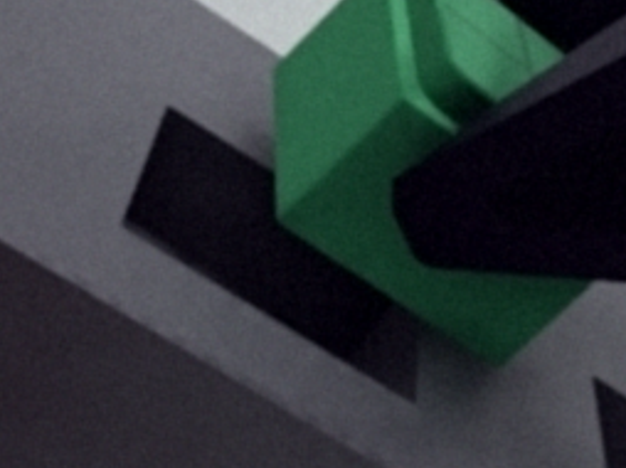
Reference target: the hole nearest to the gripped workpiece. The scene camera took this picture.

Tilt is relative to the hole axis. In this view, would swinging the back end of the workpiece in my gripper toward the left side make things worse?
No

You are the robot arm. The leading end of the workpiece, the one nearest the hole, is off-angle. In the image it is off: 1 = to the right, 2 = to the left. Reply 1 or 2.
2

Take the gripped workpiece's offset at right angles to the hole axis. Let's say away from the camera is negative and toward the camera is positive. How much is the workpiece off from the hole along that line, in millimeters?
-15.2 mm

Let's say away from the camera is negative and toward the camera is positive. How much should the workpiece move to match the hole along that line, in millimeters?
+15.2 mm

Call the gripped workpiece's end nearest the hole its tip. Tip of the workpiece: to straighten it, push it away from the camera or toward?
Toward

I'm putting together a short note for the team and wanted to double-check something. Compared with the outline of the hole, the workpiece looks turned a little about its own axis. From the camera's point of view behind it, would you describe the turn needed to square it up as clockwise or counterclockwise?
Clockwise

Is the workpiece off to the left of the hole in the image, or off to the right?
It's off to the right.
